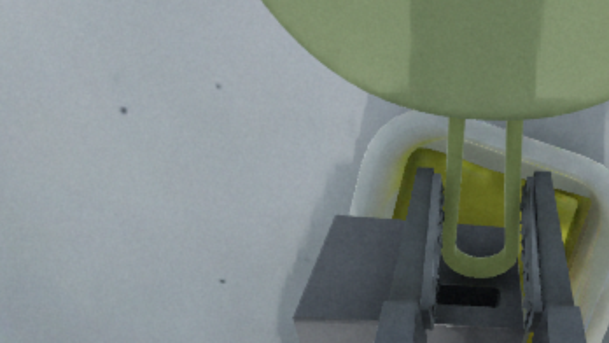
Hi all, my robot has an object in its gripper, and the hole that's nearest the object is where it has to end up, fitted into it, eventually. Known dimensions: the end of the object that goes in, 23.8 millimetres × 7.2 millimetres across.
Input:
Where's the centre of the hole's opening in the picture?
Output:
(461, 295)
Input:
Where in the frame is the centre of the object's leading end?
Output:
(479, 272)
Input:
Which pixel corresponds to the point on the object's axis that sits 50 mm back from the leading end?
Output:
(484, 124)
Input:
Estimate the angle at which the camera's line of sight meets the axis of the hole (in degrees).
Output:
40 deg
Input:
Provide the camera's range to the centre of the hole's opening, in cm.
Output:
13.4 cm
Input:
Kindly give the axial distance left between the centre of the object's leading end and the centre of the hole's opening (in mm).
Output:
1.8 mm
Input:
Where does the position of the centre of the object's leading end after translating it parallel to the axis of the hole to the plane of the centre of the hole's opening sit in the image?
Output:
(478, 276)
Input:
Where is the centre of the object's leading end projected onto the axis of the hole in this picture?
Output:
(461, 291)
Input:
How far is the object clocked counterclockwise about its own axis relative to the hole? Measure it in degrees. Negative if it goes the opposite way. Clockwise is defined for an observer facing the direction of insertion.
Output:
-1
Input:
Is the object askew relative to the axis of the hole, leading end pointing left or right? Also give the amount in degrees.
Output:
right, 4 deg
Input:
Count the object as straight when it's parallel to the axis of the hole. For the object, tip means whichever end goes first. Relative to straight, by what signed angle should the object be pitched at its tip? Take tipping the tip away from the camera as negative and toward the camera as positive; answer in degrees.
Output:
-5°
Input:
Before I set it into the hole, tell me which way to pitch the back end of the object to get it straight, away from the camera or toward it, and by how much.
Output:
Toward the camera by 5°
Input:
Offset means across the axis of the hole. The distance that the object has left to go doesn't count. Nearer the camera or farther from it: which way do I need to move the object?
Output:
Nearer the camera.
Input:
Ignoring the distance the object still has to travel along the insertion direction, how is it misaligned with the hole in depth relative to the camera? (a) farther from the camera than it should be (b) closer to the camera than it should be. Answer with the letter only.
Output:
a
